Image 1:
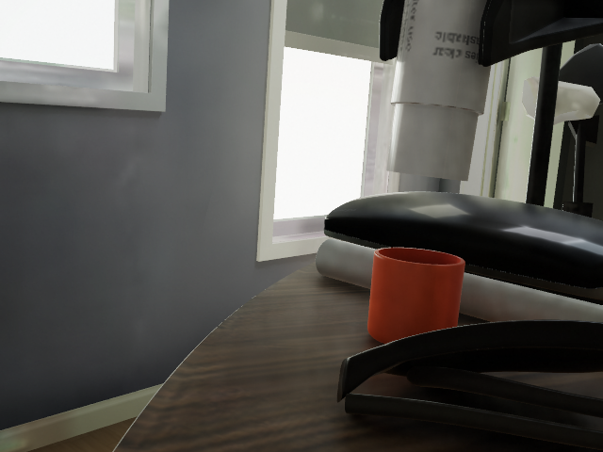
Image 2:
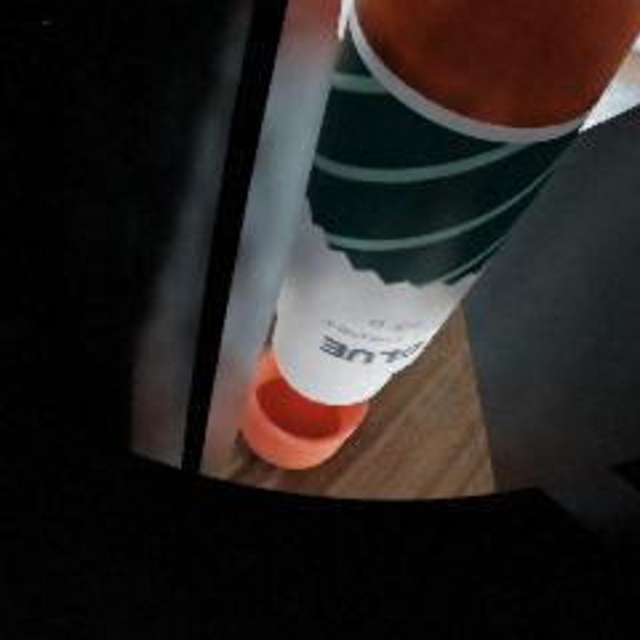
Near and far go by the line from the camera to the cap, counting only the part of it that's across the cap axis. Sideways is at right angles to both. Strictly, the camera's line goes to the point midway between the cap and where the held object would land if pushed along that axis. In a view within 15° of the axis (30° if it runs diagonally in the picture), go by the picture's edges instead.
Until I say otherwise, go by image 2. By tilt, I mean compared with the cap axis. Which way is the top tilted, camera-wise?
Toward the camera.
